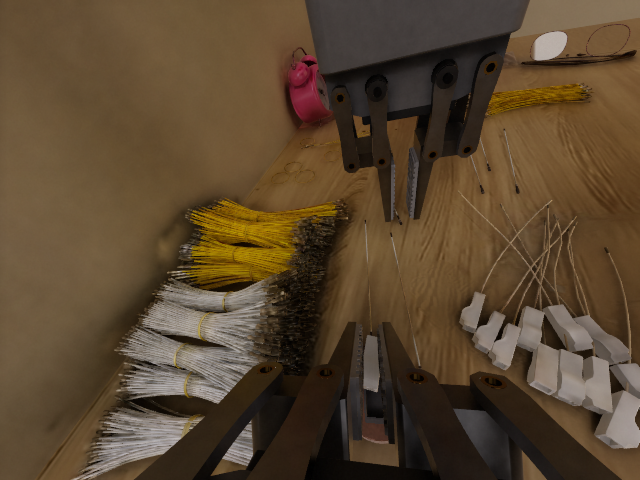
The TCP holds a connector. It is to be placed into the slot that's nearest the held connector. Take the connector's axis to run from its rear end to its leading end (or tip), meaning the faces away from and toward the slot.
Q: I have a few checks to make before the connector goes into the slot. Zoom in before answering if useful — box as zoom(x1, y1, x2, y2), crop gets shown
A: zoom(290, 300, 440, 450)
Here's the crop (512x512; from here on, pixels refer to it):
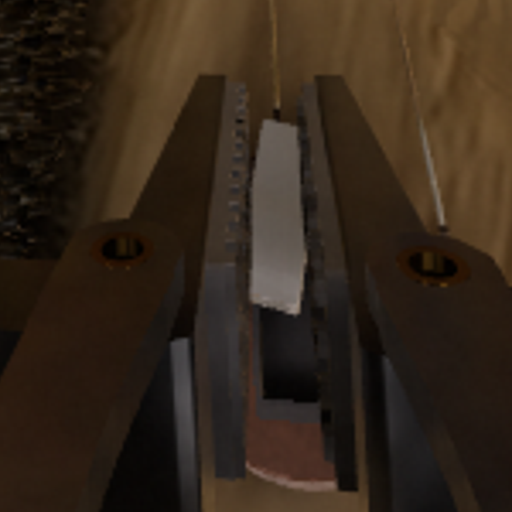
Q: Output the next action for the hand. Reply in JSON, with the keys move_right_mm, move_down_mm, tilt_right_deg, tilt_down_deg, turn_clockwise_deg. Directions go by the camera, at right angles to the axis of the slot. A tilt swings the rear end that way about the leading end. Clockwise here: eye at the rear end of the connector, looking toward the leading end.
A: {"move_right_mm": -0.1, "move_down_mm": 10.5, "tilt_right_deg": -2, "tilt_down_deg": 0, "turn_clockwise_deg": -12}
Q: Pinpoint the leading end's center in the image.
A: (280, 217)
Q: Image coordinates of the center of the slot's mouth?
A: (290, 298)
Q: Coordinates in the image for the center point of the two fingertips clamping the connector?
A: (273, 154)
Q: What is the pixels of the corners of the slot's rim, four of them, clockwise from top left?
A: (255, 207), (316, 209), (331, 404), (261, 398)
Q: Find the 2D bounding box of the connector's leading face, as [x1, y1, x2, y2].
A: [235, 131, 321, 316]
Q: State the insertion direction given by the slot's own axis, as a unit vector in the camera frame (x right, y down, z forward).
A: [0.20, 0.66, 0.72]
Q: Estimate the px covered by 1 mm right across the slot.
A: 6.2
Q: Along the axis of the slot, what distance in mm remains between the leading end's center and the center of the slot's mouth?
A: Hard to tell when looking along the axis: about 0 to 15 mm. A side view would help.
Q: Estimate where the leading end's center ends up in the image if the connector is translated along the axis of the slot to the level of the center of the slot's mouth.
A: (282, 228)
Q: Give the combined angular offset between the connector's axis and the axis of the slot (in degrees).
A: 2°
